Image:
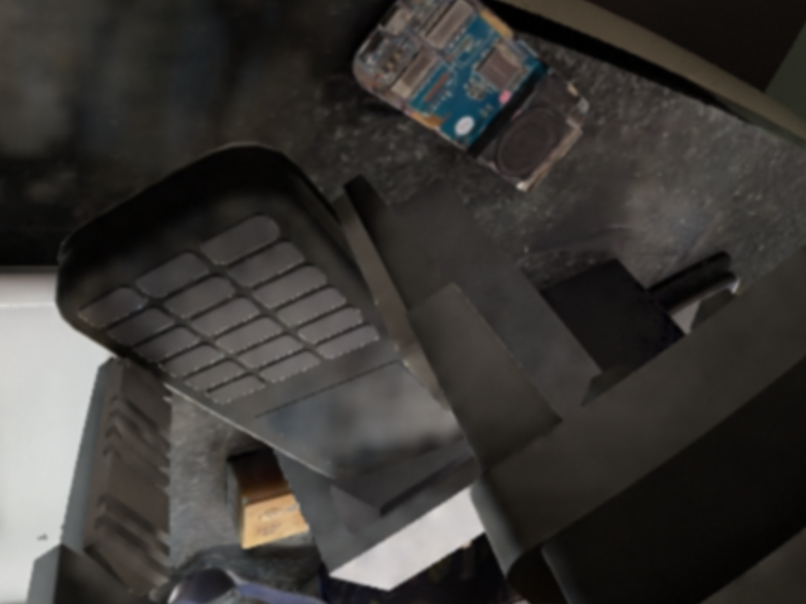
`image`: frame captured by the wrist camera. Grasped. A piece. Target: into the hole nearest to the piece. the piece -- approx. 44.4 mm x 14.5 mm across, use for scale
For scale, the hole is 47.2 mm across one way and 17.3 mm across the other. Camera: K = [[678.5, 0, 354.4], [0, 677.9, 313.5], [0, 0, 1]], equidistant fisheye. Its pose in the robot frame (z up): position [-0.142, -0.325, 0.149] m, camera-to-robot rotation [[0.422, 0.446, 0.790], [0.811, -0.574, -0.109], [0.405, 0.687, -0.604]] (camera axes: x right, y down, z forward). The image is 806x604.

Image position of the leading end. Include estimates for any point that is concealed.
x=410, y=435

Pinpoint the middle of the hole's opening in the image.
x=410, y=464

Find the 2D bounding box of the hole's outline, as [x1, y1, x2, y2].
[324, 388, 501, 537]

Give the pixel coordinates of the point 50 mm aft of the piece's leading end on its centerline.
x=317, y=363

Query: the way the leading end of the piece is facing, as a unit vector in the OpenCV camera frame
[0.43, 0.44, 0.79]

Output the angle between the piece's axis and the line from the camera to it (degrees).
27.7°

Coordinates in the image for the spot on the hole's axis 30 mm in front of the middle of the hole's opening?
x=363, y=429

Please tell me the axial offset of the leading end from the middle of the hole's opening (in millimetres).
2.7 mm

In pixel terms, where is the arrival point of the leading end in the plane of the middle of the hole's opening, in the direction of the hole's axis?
x=413, y=438

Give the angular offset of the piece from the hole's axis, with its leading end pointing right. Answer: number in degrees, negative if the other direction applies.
0.8

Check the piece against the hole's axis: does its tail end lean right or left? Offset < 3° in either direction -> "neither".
neither

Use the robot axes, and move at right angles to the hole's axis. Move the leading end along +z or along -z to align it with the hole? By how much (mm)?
+z, 5.8 mm

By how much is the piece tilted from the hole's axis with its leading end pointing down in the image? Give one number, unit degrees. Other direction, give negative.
-0.3

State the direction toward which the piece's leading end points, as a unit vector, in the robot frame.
[1.00, 0.01, 0.00]

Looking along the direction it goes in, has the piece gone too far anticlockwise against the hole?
No

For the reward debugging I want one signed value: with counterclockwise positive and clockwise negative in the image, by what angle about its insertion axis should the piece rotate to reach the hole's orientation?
16.1°

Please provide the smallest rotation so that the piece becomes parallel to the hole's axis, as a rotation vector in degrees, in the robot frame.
[0, 0, -1]

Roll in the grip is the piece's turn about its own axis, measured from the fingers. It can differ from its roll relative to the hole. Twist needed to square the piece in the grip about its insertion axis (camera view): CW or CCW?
CCW

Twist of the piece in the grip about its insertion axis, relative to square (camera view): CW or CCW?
CW

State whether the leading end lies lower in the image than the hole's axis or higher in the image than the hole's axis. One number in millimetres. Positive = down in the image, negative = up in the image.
-7.0

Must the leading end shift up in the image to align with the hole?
no
